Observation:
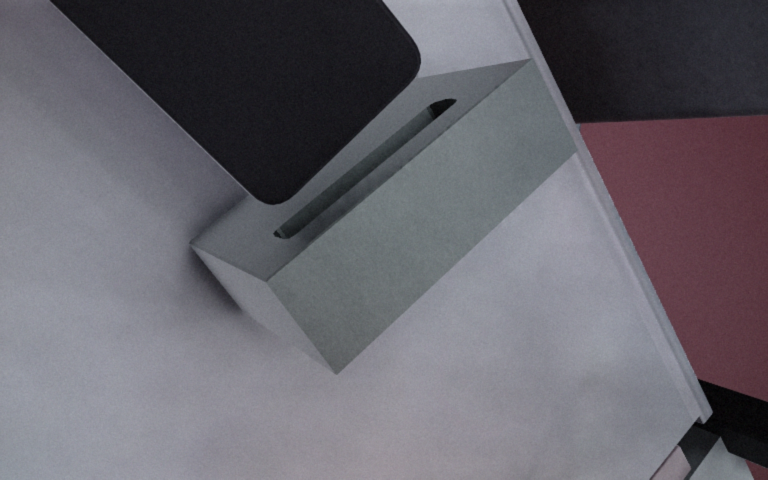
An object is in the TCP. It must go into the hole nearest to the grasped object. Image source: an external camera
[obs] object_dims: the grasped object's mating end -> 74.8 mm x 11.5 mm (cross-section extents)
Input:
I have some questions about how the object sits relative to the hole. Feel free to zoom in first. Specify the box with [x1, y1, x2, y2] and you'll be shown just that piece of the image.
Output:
[170, 0, 590, 420]
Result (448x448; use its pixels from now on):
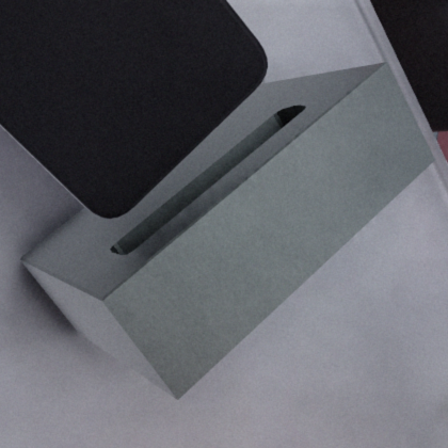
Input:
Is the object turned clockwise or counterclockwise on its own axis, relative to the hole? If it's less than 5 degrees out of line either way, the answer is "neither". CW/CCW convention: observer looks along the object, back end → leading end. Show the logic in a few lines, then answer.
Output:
Across its leading end, its midline runs from [119, 218] to [265, 76]
Matched to the hole, that would run from [126, 222] to [254, 76]
So it's rolled about 15° clockwise
Final answer: clockwise
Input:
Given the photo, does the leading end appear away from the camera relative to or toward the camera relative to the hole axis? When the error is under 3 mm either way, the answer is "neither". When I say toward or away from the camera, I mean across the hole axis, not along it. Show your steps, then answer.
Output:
Leading end at [193, 147], hole at [211, 175]
Gap along the axis ≈ 11.0 mm
Pushed straight in, it lands at [211, 175]
Its miss has a component of 0.0 px away from the camera
Scale that way ≈ 0.88 px/mm
Offset = 0.0 / 0.88 = 0.0 mm
Final answer: neither
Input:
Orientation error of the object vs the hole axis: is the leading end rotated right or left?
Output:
right
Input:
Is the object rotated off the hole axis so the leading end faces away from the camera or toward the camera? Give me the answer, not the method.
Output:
away
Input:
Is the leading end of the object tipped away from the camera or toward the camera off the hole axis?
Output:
away
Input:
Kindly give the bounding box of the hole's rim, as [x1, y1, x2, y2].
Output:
[106, 103, 311, 256]
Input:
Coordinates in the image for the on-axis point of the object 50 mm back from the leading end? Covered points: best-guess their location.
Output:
[79, 23]
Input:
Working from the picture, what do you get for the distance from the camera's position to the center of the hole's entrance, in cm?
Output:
23.9 cm
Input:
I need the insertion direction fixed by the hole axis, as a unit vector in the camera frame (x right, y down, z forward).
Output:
[0.51, 0.77, 0.38]
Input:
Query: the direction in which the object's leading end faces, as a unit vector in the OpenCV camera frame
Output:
[0.64, 0.65, 0.41]
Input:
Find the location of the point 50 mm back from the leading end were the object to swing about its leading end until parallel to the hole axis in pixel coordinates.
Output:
[102, 5]
